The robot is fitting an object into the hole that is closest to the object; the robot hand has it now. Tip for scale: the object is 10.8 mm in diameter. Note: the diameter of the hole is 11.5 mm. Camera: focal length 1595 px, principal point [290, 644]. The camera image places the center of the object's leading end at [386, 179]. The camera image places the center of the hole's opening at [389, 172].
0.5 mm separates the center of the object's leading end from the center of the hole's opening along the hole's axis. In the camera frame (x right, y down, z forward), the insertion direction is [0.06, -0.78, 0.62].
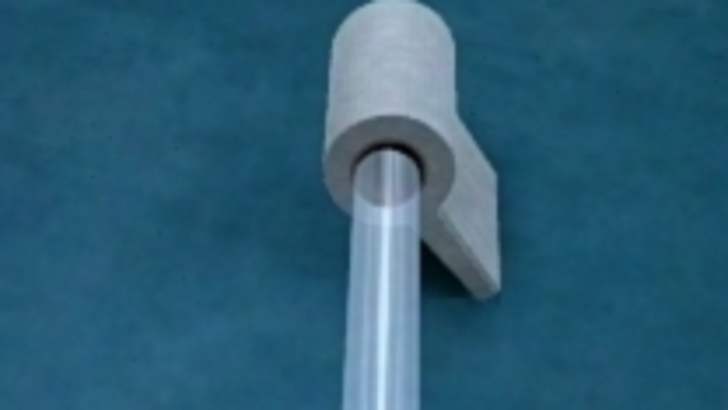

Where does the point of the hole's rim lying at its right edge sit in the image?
[424, 173]
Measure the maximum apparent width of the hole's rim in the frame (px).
69 px
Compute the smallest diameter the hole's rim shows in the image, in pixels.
58 px
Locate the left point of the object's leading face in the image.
[354, 178]
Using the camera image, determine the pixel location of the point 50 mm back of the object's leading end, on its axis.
[382, 360]
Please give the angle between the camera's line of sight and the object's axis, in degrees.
31°
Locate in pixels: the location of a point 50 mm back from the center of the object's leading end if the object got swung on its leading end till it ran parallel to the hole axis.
[380, 382]
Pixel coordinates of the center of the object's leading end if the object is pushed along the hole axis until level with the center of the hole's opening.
[387, 177]
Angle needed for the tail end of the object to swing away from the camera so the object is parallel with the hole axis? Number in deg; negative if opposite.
5
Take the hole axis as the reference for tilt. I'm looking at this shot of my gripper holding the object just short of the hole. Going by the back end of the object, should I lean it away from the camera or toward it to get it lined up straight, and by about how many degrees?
Away from the camera, 5°
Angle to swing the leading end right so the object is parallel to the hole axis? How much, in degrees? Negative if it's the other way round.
0
